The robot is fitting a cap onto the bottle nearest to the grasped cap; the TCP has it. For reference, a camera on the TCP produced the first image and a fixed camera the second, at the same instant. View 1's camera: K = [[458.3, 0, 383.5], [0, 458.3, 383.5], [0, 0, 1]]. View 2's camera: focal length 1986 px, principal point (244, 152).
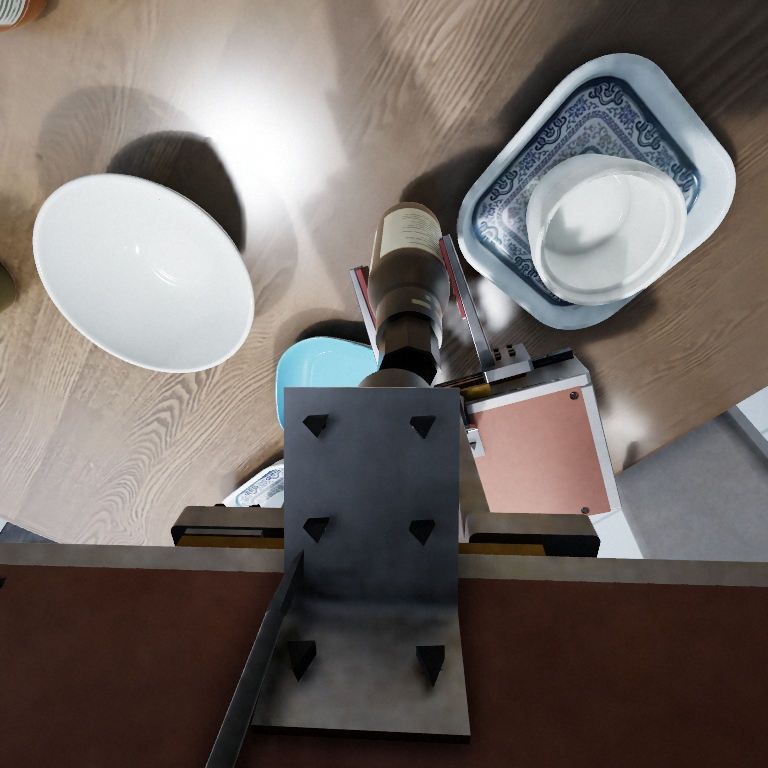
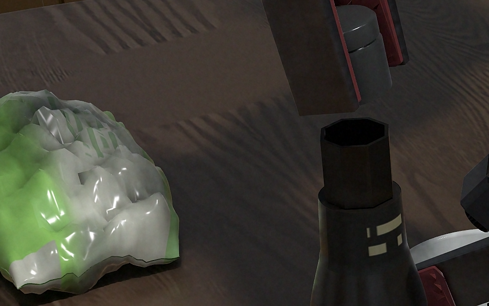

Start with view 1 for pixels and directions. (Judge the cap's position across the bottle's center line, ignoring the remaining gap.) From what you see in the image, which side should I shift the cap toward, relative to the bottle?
The right
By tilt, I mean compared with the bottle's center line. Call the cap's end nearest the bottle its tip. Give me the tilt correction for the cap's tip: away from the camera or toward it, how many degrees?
Toward the camera, 8°
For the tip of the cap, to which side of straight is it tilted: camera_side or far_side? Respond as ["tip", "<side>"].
["tip", "far_side"]
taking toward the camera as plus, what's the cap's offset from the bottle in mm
-2.0 mm
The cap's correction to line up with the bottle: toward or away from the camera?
Toward
